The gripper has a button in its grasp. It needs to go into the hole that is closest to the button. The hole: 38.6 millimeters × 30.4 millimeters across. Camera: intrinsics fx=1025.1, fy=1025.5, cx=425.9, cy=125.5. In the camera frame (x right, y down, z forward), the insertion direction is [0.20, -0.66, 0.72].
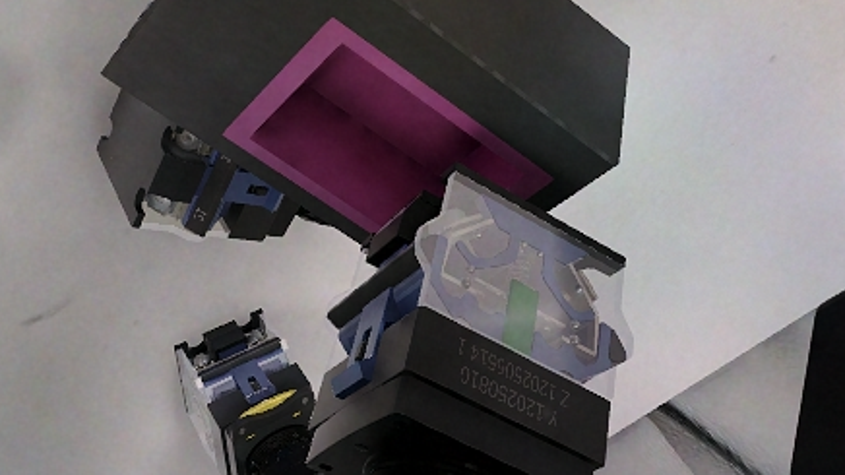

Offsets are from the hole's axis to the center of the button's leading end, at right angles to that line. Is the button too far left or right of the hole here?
right

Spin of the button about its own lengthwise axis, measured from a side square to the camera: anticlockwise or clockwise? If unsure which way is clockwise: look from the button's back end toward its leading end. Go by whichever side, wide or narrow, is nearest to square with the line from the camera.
Clockwise

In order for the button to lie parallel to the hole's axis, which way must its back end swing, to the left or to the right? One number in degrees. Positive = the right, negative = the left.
-1

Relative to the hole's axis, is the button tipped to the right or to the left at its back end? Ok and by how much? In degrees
Right, 1 deg

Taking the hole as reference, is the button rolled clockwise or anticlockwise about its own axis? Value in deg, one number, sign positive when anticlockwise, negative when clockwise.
4

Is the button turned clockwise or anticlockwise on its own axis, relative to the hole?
Anticlockwise

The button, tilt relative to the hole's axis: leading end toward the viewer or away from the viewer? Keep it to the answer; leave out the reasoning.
Toward
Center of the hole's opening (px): (383, 156)
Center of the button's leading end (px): (489, 249)
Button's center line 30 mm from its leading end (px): (456, 421)
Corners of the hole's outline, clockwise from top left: (341, 42), (525, 175), (419, 252), (248, 138)
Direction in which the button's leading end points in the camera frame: [0.20, -0.73, 0.65]
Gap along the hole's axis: 15 mm
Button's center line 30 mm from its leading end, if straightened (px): (455, 410)
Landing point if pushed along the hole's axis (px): (503, 183)
